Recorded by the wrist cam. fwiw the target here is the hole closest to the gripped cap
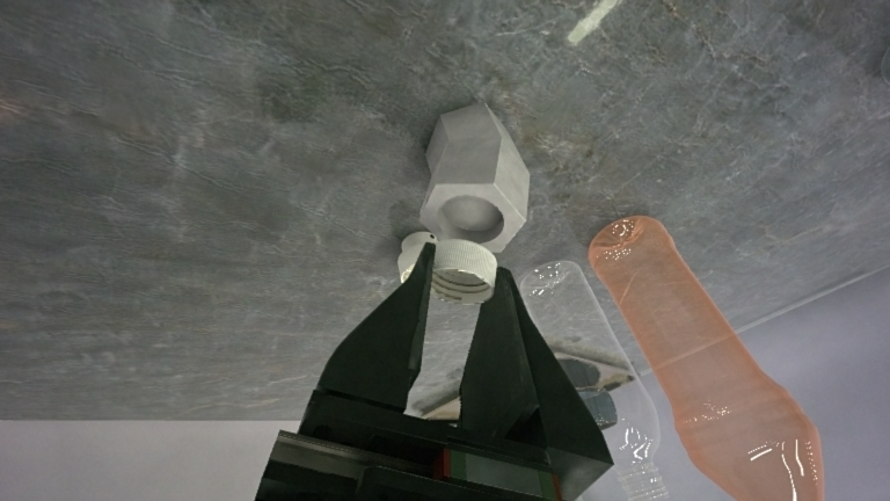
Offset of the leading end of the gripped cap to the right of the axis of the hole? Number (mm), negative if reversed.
-0.2
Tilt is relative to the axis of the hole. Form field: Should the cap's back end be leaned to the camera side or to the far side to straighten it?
The back end should be leaned 7° to the camera side.
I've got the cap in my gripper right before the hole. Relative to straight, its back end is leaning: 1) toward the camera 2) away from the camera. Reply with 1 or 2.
2
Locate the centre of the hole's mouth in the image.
[470, 221]
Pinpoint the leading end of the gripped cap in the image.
[461, 257]
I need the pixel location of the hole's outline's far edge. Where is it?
[465, 242]
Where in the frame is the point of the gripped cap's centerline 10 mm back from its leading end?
[458, 278]
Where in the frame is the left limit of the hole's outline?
[436, 214]
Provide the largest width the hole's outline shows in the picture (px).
68
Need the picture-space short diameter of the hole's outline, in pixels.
47
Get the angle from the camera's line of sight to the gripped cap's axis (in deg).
59
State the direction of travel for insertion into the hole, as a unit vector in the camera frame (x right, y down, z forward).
[0.19, -0.75, 0.63]
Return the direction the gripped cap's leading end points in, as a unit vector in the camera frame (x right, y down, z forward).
[0.18, -0.83, 0.53]
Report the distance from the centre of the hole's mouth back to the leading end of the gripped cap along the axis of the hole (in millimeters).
21.6
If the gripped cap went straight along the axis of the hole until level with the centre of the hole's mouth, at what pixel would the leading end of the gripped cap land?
[469, 221]
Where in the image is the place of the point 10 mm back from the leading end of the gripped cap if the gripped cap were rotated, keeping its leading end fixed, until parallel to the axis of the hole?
[457, 277]
